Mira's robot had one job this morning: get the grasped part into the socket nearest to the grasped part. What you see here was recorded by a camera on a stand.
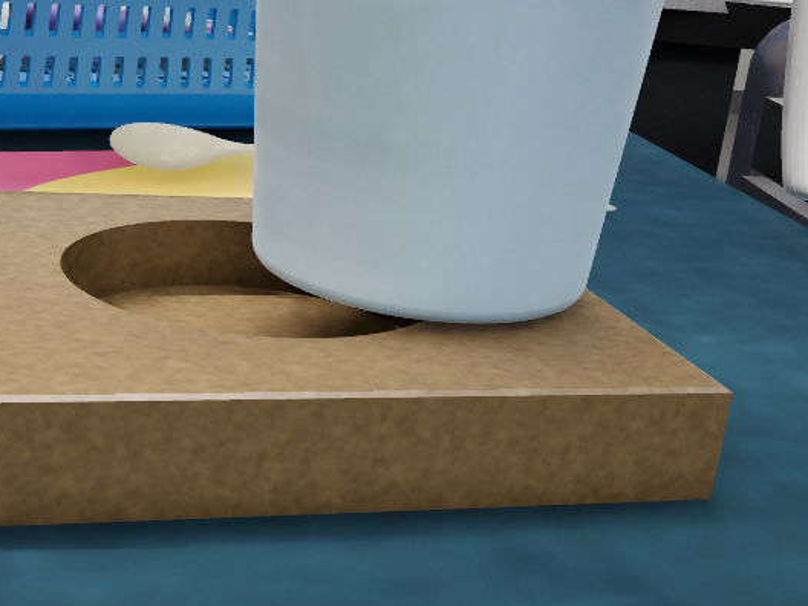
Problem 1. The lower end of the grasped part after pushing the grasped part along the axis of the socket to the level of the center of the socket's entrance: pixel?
(416, 276)

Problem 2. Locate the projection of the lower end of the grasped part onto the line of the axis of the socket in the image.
(255, 265)

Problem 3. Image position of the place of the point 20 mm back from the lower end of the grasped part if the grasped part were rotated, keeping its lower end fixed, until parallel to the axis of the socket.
(430, 166)

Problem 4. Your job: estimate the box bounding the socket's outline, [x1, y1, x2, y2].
[61, 220, 445, 338]

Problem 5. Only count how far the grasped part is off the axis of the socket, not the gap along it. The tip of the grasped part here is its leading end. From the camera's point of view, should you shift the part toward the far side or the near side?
The near side

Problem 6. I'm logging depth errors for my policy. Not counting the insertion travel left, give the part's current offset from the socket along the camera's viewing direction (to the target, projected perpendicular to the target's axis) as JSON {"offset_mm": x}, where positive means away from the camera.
{"offset_mm": 9.1}

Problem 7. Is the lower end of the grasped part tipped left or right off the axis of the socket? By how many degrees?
left, 1°

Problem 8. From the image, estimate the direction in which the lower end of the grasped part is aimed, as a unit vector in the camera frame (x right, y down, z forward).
[-0.12, 0.93, 0.35]

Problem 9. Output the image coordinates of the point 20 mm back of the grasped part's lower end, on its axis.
(431, 167)

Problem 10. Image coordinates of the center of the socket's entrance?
(254, 272)

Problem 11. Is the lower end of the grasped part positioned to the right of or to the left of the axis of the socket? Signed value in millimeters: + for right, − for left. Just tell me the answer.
30.1

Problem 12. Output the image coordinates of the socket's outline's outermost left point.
(64, 251)

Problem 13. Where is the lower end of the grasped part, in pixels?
(417, 270)
